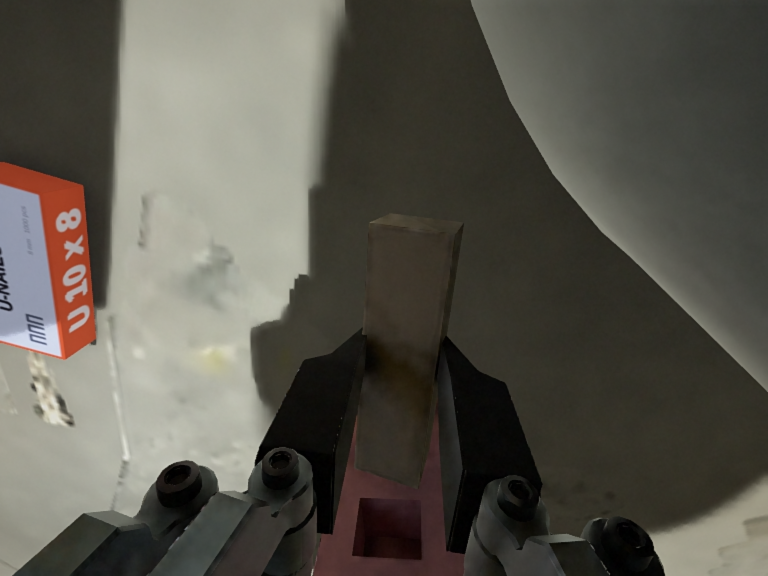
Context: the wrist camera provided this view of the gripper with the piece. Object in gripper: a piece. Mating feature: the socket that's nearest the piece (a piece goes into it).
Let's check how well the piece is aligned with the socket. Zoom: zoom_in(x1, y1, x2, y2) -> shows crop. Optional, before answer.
zoom_in(220, 150, 640, 570)
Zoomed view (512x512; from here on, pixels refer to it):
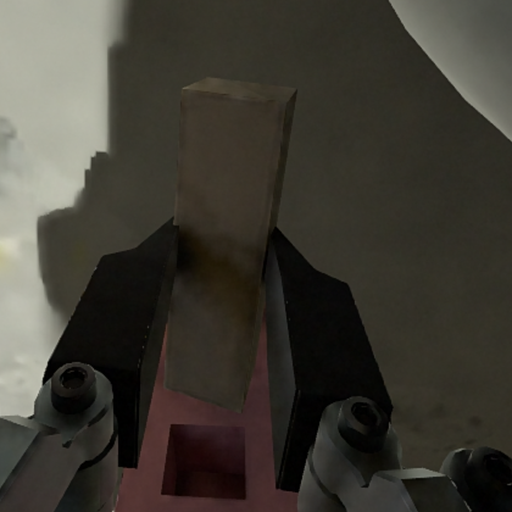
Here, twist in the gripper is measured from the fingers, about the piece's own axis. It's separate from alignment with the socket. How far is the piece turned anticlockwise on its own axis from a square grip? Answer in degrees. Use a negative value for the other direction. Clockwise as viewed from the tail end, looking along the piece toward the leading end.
-13
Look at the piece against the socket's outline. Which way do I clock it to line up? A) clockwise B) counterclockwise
B
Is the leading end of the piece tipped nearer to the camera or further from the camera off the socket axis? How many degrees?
Nearer, 6°
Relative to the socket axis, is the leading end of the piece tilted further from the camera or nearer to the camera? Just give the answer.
Nearer
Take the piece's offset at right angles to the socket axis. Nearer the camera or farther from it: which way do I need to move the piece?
Nearer the camera.
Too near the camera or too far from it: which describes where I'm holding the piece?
Too far from it.
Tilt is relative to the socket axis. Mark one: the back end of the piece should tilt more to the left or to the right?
left
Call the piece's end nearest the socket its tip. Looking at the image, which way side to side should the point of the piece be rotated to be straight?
Right
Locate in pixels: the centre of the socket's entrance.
(205, 458)
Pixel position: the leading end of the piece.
(211, 375)
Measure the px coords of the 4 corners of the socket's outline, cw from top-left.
(170, 423), (244, 426), (245, 499), (160, 495)
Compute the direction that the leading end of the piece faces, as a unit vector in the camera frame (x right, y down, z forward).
[-0.08, 0.93, 0.35]
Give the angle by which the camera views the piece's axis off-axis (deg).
45°
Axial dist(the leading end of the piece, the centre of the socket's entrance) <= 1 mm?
No
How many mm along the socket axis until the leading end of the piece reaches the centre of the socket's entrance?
35.3 mm
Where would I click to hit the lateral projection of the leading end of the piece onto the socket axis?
(199, 386)
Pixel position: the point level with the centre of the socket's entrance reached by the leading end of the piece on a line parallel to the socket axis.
(216, 447)
